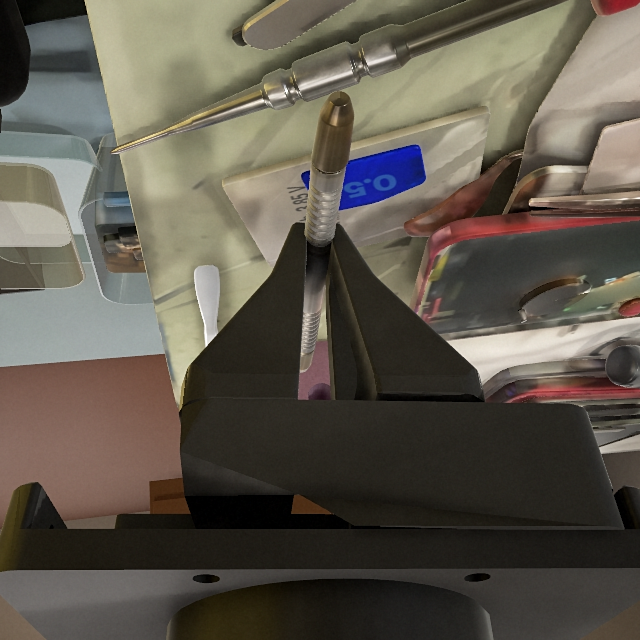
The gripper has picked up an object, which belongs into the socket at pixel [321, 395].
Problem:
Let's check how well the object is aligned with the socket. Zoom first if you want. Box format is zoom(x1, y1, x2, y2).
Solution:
zoom(210, 310, 360, 460)
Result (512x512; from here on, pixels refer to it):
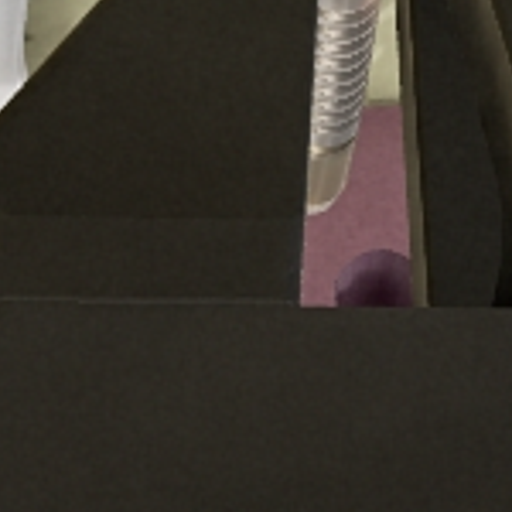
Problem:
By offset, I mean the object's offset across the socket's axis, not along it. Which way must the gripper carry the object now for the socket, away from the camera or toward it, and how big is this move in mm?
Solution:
Away from the camera, 5 mm.
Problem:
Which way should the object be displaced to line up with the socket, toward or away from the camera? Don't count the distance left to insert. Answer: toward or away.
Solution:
away
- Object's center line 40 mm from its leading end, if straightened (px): (328, 33)
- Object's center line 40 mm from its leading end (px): (333, 36)
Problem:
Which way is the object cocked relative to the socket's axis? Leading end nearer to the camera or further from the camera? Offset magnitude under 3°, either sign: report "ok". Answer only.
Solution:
ok
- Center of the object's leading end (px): (310, 191)
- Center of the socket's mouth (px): (379, 291)
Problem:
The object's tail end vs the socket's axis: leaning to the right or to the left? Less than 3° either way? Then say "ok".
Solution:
ok
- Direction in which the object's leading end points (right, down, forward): [-0.08, 0.44, 0.90]
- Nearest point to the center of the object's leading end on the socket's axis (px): (406, 165)
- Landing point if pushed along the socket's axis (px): (296, 315)
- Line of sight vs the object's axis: 22°
